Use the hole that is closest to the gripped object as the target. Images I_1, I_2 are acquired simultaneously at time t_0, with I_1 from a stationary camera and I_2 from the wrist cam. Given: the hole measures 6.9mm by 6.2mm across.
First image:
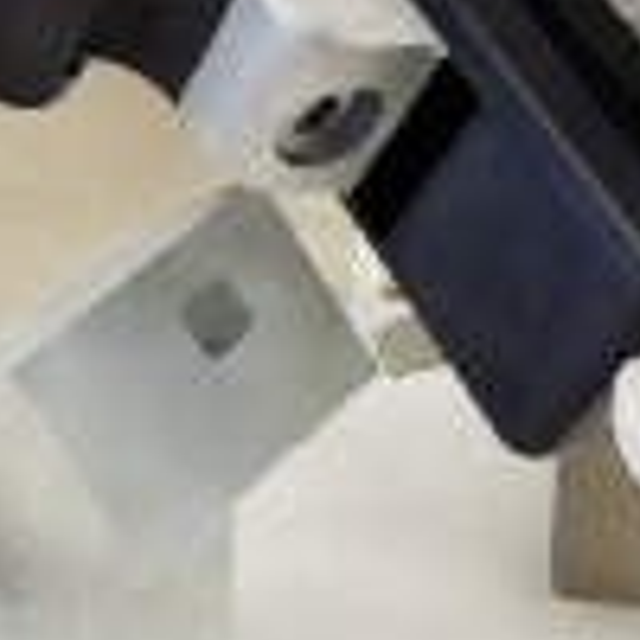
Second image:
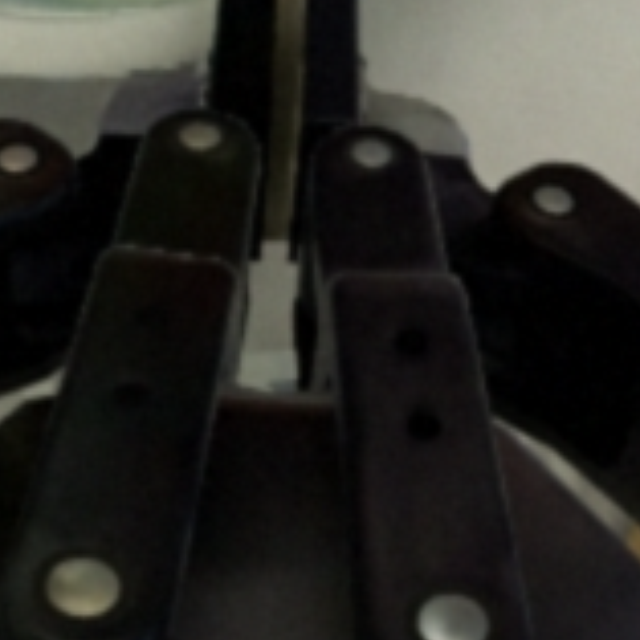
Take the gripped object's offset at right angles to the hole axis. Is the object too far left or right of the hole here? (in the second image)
left

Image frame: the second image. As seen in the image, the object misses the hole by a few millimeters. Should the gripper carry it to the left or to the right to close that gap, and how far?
To the right, 5 mm

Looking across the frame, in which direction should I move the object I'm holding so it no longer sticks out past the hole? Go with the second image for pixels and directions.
To the right.

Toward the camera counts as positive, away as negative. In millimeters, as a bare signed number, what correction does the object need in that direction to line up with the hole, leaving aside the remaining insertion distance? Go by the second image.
7

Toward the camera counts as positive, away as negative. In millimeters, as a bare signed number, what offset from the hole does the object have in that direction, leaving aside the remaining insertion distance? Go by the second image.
-7
